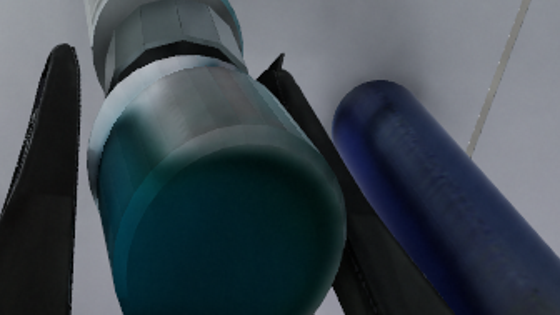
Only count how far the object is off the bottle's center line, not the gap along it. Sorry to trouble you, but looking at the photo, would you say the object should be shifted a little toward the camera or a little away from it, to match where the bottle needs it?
toward

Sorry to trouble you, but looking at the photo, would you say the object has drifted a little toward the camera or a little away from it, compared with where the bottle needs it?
away

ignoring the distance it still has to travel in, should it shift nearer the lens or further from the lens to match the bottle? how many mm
nearer the lens, 0.9 mm

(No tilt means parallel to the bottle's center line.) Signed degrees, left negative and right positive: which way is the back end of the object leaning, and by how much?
+6°

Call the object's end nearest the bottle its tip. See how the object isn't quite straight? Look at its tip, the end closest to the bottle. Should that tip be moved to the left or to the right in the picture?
Right

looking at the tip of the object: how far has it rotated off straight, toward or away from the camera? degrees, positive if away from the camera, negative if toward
+2°

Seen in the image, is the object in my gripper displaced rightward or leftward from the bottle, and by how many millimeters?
Leftward, 0.9 mm

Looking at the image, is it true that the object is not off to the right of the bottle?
Yes

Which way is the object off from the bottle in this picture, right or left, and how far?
Left, 0.9 mm
